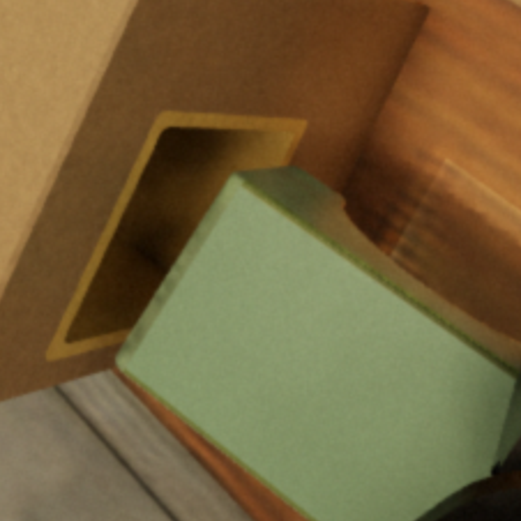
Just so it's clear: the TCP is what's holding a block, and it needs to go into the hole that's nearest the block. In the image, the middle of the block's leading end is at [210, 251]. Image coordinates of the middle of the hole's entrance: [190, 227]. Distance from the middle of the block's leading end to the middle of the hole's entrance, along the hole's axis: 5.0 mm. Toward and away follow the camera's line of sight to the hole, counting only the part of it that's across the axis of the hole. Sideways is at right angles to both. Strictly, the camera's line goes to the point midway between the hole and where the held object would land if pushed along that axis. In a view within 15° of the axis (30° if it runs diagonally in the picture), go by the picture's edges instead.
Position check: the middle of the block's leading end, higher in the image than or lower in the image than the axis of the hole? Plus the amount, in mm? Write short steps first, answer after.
Leading end at [210, 251], hole at [190, 227]
Gap along the axis ≈ 5.0 mm
Pushed straight in, it lands at [186, 233]
Its miss has a component of 6.7 px down in the image
Scale that way ≈ 7.18 px/mm
Offset = 6.7 / 7.18 = 0.9 mm
=> Lower, 0.9 mm
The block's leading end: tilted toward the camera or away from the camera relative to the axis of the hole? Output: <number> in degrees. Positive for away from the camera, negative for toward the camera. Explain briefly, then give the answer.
If it were straight, the block would be seen about 62° from end-on
It's seen about 76° from end-on
Its tail end leans 76 - 62 = 14° away from the camera, so its leading end points toward the camera
=> -14
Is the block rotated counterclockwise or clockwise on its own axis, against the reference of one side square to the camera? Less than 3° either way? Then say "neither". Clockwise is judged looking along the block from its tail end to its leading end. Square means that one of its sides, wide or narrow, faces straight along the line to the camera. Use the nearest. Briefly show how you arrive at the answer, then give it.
Across its leading end, its midline runs from [155, 339] to [265, 164]
Square to the camera, that would run from [143, 341] to [272, 167]
So it's rolled about 18° counterclockwise
=> Counterclockwise
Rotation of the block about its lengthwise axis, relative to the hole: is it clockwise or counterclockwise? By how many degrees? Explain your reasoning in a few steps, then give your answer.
Across its leading end, its midline runs from [155, 339] to [265, 164]
Matched to the hole, that would run from [161, 335] to [260, 166]
So it's rolled about 7° clockwise
=> Clockwise, 7°
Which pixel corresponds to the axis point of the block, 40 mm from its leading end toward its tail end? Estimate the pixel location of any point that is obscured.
[442, 423]
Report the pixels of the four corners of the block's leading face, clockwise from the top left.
[229, 168], [294, 162], [194, 320], [106, 362]
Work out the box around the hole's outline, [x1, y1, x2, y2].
[61, 126, 297, 345]
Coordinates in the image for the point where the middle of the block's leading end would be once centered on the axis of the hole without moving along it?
[213, 246]
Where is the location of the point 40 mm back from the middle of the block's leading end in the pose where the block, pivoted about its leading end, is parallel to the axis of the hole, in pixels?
[432, 425]
